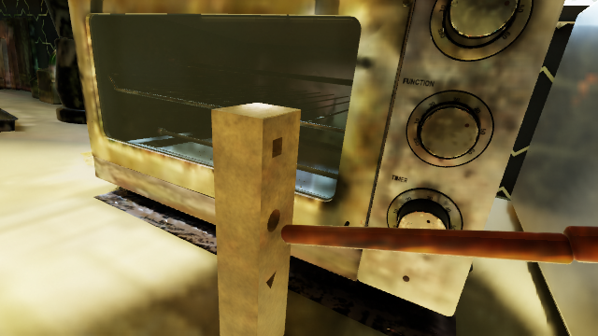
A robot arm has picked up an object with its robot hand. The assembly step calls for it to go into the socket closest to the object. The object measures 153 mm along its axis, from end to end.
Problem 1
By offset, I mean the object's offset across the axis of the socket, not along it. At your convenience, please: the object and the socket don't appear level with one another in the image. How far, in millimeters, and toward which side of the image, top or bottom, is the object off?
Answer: Toward the bottom, 4.1 mm

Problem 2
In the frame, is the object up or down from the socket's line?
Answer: It's down from the line in the frame.

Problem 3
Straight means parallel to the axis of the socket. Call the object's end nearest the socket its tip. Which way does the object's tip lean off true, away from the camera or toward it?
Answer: Away

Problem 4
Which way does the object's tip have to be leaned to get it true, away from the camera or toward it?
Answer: Toward

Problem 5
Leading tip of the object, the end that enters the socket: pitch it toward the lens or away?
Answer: Toward the lens

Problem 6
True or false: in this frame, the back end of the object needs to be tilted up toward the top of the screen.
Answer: False

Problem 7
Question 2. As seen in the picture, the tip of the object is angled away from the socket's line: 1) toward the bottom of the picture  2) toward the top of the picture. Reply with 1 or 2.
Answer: 1

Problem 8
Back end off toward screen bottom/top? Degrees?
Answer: Toward screen top, 14°
